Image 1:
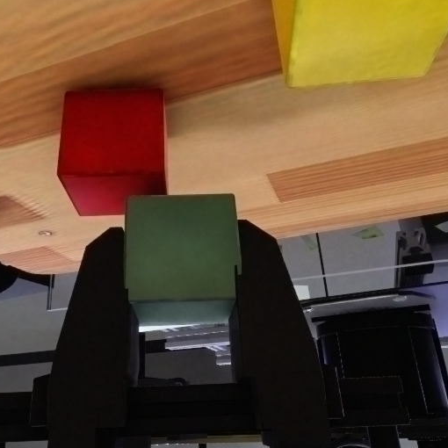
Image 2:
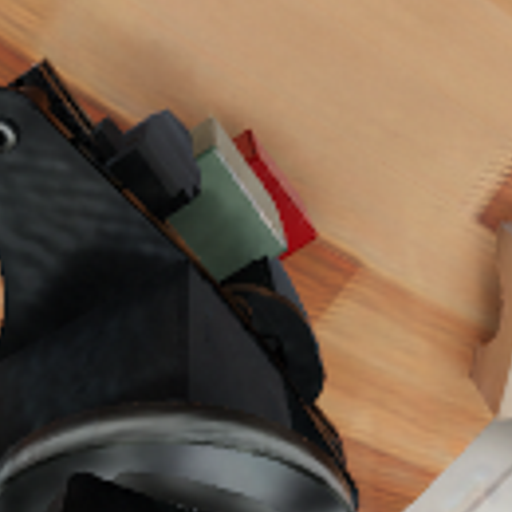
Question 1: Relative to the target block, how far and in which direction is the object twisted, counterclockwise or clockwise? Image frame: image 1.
It's twisted 2° clockwise.
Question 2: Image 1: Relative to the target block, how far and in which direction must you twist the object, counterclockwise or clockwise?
Twist it 2° counterclockwise.
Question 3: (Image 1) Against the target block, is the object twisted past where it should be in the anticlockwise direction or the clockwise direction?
clockwise
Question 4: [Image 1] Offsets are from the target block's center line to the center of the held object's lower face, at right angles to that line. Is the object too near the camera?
Yes
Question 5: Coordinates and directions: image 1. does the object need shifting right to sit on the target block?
no
